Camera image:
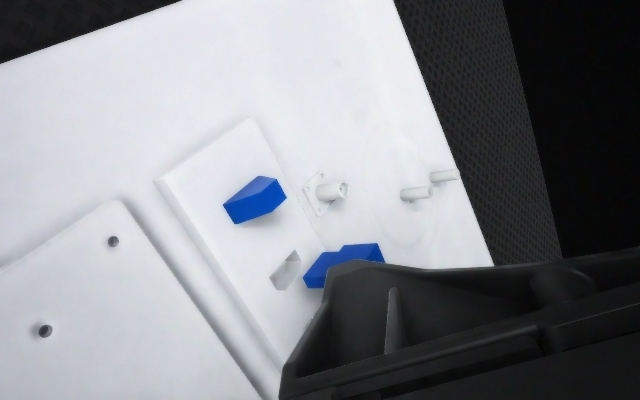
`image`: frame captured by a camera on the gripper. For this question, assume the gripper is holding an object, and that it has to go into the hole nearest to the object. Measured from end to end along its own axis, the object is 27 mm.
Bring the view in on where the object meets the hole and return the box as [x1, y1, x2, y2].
[250, 240, 360, 350]
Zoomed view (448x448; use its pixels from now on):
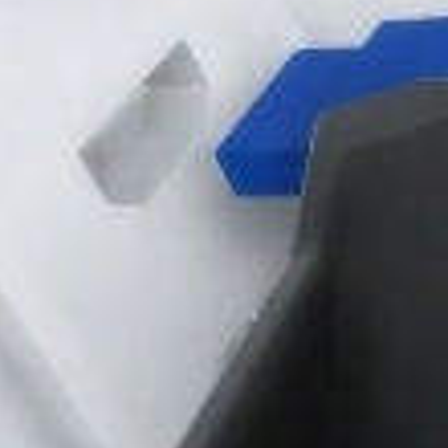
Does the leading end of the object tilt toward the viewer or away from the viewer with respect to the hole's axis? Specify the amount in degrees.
toward, 5°
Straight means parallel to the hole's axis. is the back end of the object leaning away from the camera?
yes
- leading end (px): (272, 132)
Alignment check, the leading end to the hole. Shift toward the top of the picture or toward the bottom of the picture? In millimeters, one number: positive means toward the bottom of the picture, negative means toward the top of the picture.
0.1
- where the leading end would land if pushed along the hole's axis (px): (193, 130)
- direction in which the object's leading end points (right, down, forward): [-0.78, 0.11, 0.61]
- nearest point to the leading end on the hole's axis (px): (234, 132)
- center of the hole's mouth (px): (155, 131)
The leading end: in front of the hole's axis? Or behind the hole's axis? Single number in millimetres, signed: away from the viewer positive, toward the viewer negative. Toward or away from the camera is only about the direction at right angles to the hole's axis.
5.5
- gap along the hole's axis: 11.6 mm
